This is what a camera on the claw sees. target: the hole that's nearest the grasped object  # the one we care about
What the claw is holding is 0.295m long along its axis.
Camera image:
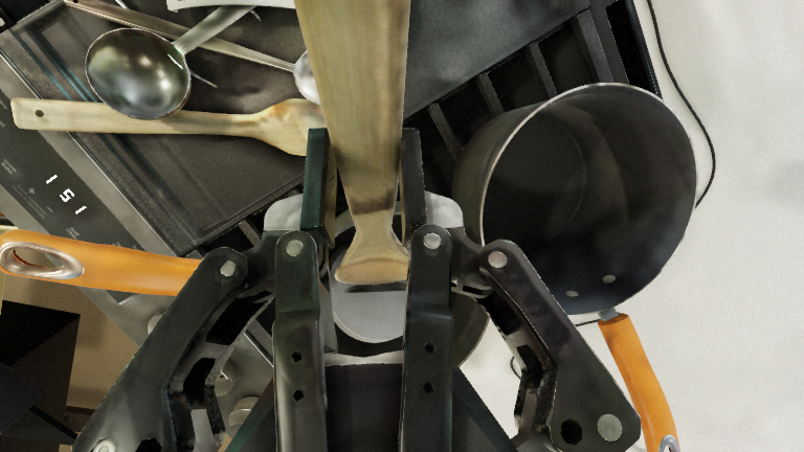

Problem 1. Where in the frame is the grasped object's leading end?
(378, 281)
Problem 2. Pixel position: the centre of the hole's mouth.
(380, 286)
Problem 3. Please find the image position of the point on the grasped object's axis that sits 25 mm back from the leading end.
(377, 274)
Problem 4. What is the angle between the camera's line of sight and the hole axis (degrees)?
15.3
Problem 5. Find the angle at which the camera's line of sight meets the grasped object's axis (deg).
13.2
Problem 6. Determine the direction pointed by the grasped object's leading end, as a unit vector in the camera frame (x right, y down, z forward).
[-0.04, 0.37, 0.93]
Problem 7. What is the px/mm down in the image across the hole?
1.1
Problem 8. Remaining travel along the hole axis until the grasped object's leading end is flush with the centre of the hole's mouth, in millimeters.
Unclear from this far: probably 0 to 29 mm. A closer look would help.
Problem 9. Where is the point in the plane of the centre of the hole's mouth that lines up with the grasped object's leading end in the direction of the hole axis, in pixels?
(375, 284)
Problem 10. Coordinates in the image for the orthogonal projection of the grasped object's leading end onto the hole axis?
(382, 283)
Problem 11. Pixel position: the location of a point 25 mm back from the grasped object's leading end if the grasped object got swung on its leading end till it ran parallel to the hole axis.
(383, 274)
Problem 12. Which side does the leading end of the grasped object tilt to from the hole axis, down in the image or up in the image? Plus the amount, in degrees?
0.6 deg down
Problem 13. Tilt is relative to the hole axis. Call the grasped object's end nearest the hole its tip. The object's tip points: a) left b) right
b
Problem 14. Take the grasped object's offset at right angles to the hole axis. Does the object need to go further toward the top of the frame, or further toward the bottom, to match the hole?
Further toward the bottom
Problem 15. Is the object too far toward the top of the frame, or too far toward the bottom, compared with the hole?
Too far toward the top
